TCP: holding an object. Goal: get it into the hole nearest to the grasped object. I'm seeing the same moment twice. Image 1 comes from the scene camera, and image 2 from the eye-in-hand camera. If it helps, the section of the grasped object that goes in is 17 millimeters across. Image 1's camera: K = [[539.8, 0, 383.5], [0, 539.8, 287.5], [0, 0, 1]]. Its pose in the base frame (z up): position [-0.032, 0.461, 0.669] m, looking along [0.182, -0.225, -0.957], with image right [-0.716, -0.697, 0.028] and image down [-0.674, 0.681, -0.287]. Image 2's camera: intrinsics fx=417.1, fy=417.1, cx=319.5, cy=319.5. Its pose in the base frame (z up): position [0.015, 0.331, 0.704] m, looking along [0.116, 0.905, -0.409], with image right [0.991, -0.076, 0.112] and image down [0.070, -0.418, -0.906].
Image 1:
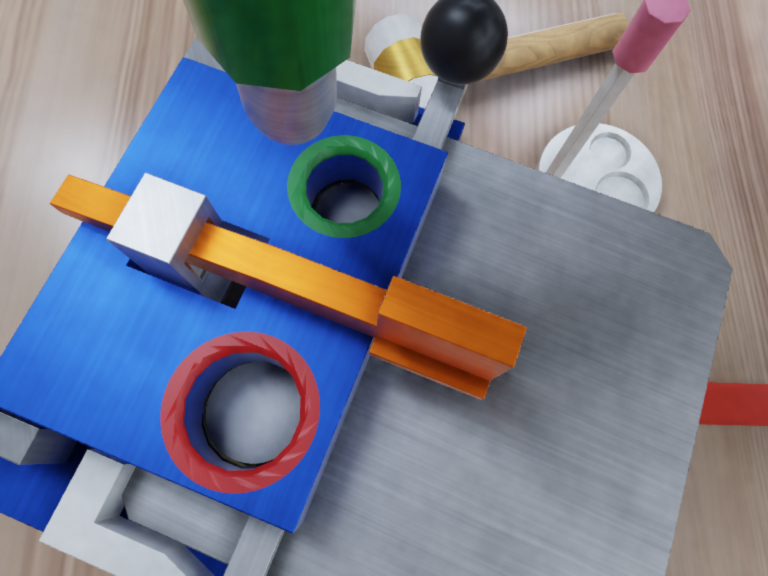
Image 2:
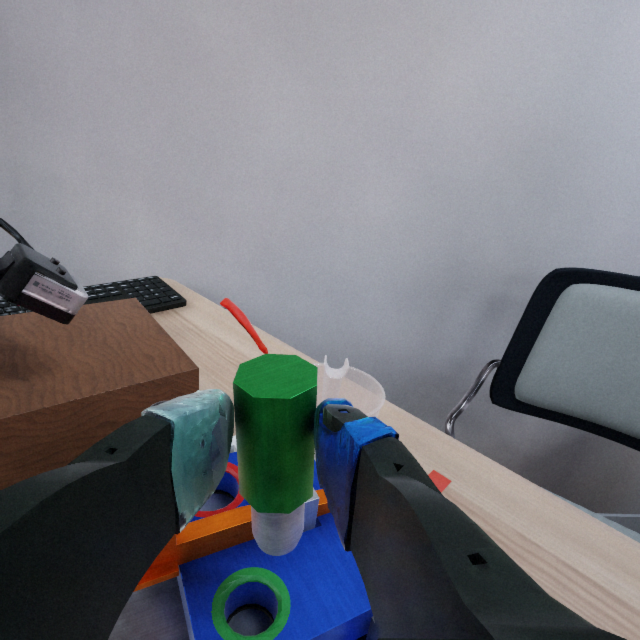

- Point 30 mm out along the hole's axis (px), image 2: [256, 545]
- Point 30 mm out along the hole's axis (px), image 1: [337, 108]
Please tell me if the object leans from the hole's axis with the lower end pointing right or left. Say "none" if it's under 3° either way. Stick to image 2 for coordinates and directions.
Right
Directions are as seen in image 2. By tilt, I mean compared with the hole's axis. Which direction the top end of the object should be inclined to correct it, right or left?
It should be inclined to the right.
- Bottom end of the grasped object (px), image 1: [291, 111]
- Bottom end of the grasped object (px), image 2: [278, 536]
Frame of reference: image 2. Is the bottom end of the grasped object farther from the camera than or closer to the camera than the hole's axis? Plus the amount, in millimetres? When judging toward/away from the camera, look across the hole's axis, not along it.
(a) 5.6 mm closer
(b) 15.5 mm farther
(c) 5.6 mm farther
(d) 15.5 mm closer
c
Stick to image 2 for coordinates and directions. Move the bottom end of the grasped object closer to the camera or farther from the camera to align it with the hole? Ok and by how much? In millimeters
5.6 mm closer
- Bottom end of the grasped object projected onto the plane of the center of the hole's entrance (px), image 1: [307, 180]
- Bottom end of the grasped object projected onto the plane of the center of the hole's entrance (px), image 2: [272, 588]
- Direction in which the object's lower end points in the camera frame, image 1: [-0.08, 0.24, 0.97]
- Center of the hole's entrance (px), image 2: [251, 604]
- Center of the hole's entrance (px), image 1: [344, 185]
